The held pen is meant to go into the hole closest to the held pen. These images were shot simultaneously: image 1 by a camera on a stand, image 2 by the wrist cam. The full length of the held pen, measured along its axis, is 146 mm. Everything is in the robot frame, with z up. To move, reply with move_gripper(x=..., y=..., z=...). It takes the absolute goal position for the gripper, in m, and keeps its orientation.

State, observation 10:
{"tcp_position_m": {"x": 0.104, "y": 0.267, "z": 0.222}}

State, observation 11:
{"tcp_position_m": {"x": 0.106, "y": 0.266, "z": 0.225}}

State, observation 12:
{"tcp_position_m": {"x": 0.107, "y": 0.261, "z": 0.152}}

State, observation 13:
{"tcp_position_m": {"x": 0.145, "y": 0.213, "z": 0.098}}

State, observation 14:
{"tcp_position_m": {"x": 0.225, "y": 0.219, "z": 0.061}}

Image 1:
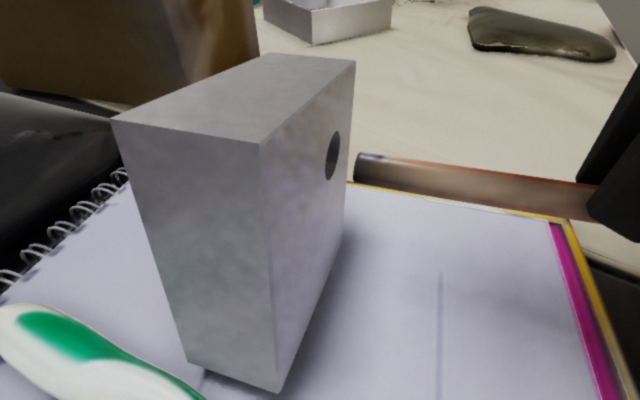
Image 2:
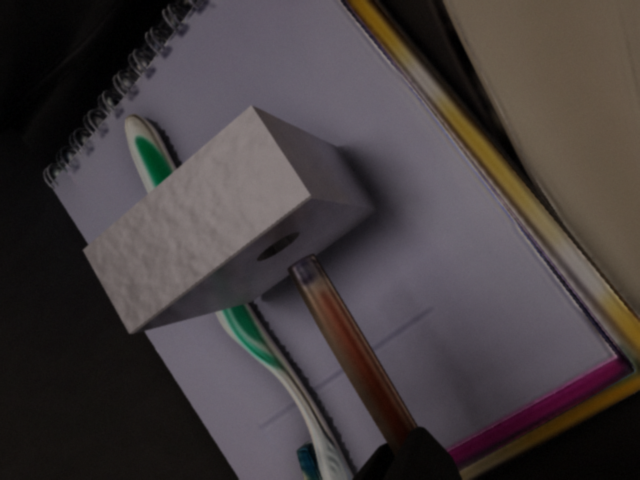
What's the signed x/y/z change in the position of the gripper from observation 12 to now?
{"x": 0.118, "y": -0.042, "z": -0.091}

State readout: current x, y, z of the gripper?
{"x": 0.225, "y": 0.219, "z": 0.061}
